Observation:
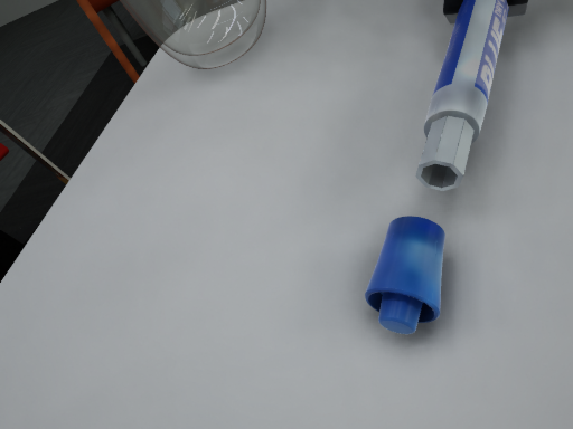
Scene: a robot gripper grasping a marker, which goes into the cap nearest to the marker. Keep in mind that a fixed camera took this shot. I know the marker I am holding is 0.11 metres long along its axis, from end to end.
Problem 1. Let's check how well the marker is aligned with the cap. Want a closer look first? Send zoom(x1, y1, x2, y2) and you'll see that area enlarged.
zoom(270, 90, 520, 340)
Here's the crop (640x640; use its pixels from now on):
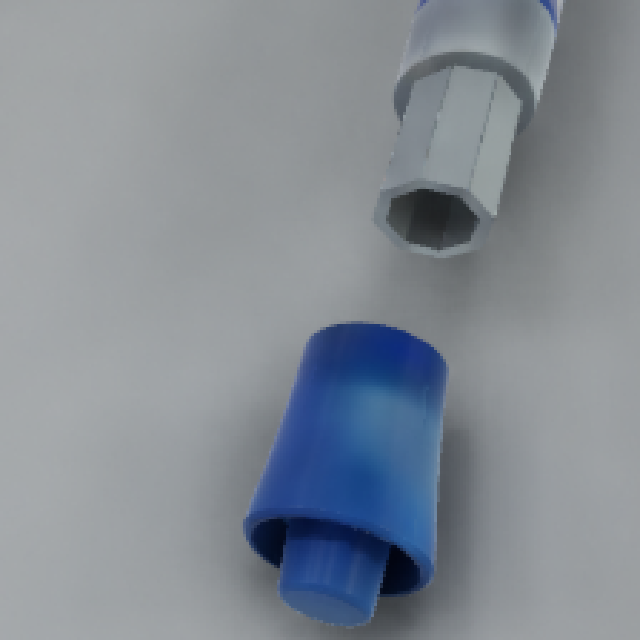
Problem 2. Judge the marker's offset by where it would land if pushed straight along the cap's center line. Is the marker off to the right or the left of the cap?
It's off to the right.
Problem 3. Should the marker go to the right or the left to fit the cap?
It should go to the left.
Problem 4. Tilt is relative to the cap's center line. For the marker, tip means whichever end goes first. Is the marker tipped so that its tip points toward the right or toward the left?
Its tip points toward the left.
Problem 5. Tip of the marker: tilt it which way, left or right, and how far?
3° to the right
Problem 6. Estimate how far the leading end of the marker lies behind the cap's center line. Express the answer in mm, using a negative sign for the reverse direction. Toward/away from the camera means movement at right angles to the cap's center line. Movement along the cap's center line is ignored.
-10.2
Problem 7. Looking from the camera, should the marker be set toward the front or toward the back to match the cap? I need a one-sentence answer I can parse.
It should be set toward the back.
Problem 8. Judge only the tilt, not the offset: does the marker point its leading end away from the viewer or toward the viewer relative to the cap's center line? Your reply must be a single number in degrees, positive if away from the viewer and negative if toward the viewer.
0
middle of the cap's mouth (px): (373, 364)
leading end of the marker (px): (431, 220)
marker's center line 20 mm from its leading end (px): (464, 97)
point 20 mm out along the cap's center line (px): (401, 231)
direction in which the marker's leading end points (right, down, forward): [-0.39, 0.79, -0.47]
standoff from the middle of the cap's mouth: 13.4 mm
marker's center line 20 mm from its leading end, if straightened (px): (454, 96)
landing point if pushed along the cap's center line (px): (412, 317)
